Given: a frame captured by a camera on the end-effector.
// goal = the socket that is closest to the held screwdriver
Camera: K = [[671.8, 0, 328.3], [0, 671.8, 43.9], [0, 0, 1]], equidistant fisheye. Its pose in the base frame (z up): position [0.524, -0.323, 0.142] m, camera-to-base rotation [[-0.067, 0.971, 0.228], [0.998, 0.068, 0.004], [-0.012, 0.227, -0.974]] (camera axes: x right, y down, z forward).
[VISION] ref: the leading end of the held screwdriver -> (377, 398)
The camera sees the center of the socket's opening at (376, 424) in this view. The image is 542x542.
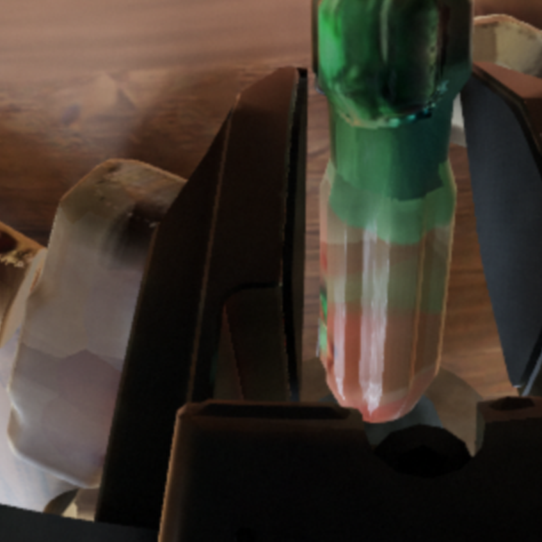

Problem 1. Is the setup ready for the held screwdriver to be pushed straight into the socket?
No. Swing the held screwdriver's rear end 3 degrees right, pivoting on its leading end. Then push it straight in.
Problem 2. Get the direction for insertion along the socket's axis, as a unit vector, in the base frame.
[1.00, 0.00, 0.00]
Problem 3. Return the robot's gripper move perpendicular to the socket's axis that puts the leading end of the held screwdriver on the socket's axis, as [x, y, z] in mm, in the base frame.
[0.0, 0.5, 0.6]
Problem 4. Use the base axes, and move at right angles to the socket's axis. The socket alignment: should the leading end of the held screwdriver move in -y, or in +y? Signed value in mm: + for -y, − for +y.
-0.5
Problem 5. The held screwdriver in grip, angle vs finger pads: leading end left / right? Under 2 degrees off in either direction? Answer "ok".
ok
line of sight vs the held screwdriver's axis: 47 degrees
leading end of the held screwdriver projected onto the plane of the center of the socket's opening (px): (373, 422)
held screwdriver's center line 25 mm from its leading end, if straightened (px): (391, 298)
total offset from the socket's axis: 0.8 mm
